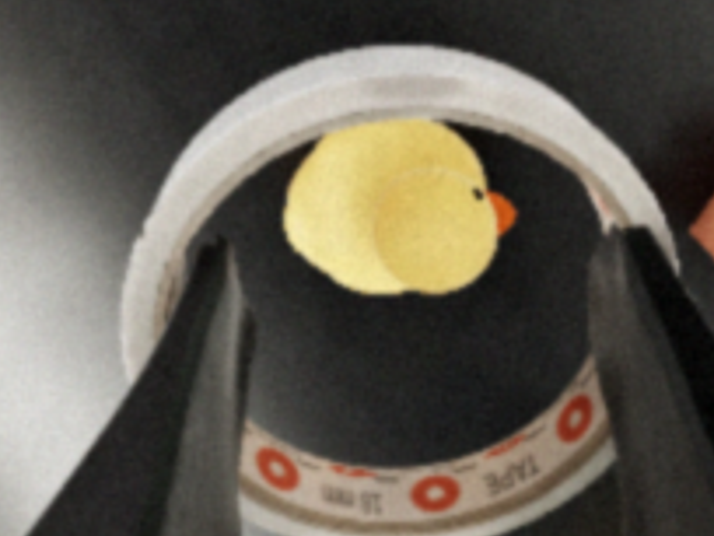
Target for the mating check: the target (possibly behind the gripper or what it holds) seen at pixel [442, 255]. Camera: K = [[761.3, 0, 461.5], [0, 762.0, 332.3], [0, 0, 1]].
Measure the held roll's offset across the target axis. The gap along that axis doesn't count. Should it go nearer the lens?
No
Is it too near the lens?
Yes
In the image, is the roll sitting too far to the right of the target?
No
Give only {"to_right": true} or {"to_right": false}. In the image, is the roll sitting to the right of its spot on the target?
{"to_right": false}
